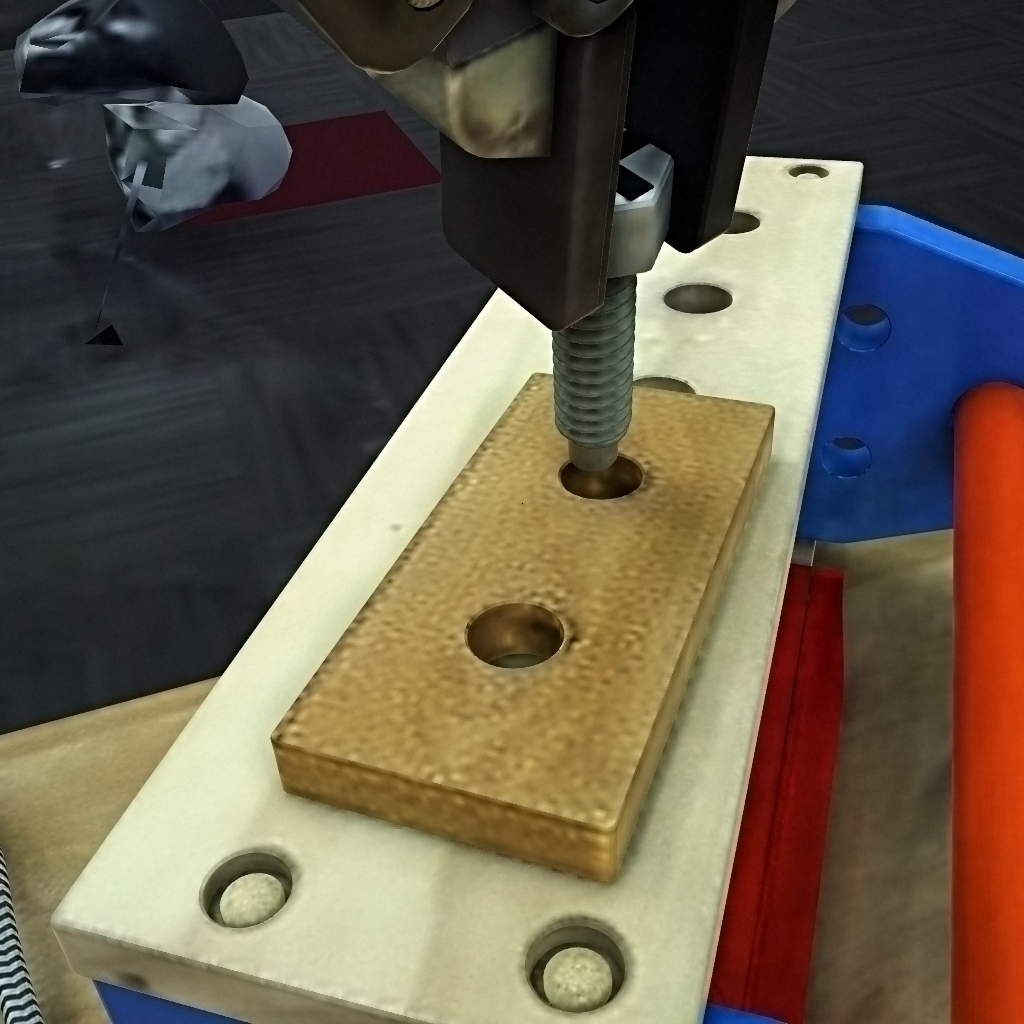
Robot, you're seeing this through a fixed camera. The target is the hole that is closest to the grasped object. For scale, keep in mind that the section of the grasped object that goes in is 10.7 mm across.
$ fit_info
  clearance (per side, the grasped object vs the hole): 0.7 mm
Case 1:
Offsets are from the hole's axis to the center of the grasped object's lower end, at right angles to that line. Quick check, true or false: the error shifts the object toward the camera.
False
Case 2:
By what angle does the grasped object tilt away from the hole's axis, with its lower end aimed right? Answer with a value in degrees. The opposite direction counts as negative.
-1
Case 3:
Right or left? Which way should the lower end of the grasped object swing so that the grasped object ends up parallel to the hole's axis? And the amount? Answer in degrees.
1° right
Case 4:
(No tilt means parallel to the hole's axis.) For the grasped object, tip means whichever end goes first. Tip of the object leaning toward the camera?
No
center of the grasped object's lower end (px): (593, 454)
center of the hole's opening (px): (601, 474)
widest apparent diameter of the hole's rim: 83 px
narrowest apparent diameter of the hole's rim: 46 px
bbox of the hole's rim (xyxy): [560, 452, 642, 498]
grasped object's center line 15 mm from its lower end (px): (593, 384)
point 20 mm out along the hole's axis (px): (599, 355)
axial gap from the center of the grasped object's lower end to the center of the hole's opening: 2 mm
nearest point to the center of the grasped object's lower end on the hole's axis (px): (601, 460)
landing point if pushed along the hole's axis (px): (593, 468)
